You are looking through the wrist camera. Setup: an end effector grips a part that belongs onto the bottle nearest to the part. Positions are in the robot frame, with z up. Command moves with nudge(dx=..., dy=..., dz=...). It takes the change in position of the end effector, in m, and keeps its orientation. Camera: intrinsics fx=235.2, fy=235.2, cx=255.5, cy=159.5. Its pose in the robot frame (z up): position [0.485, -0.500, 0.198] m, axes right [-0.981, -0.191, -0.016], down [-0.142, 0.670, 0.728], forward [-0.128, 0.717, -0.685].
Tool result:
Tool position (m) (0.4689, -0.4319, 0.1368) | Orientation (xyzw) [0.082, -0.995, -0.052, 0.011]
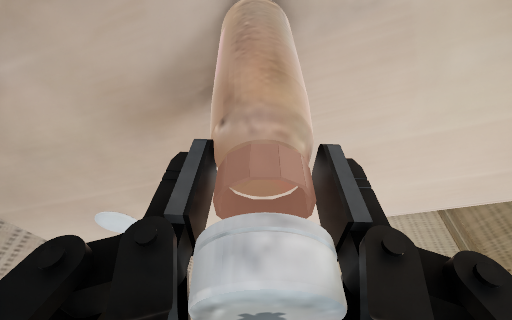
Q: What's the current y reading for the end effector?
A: -0.4319
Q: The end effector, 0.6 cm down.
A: nudge(dx=0.0000, dy=0.0000, dz=-0.0060)
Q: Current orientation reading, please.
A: [0.082, -0.995, -0.052, 0.011]
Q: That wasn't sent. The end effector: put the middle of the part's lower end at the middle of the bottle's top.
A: nudge(dx=0.0000, dy=-0.0005, dz=-0.0146)
